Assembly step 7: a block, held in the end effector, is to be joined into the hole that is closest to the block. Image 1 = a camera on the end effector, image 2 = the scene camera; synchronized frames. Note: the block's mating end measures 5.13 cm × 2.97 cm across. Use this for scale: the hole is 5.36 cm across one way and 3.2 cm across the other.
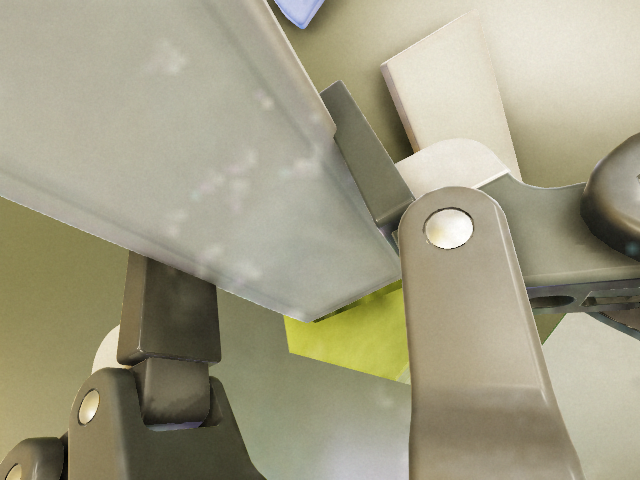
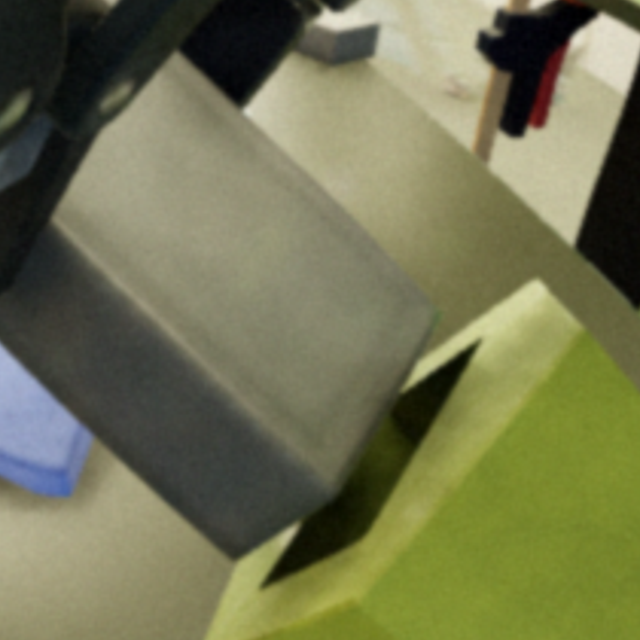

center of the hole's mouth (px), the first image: (357, 268)
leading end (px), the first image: (348, 269)
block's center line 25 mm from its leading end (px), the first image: (321, 245)
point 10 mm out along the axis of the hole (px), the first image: (349, 260)
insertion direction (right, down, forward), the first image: [0.44, 0.43, 0.79]
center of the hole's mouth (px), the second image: (375, 458)
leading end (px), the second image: (348, 435)
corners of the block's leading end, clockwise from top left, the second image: (353, 391), (451, 316), (340, 502), (234, 569)
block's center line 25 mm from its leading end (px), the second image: (238, 330)
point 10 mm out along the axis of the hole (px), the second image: (333, 417)
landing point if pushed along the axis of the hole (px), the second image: (376, 463)
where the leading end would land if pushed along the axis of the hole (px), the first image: (353, 275)
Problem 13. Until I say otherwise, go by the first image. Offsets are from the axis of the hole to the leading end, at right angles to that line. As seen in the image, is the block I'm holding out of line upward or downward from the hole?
downward
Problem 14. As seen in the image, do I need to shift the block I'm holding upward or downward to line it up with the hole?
upward
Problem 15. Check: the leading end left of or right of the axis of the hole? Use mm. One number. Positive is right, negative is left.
-2
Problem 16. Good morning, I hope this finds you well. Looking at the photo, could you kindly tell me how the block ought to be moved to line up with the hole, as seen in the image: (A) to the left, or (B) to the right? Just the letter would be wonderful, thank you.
B
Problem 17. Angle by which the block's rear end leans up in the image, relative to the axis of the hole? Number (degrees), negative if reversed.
0
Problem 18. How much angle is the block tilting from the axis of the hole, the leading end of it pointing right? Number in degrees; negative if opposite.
1
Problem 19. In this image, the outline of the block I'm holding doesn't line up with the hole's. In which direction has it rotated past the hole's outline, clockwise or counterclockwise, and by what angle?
Counterclockwise, 3°.
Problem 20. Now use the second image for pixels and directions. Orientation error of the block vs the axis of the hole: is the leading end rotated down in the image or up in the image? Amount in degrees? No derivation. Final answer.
1 degree up
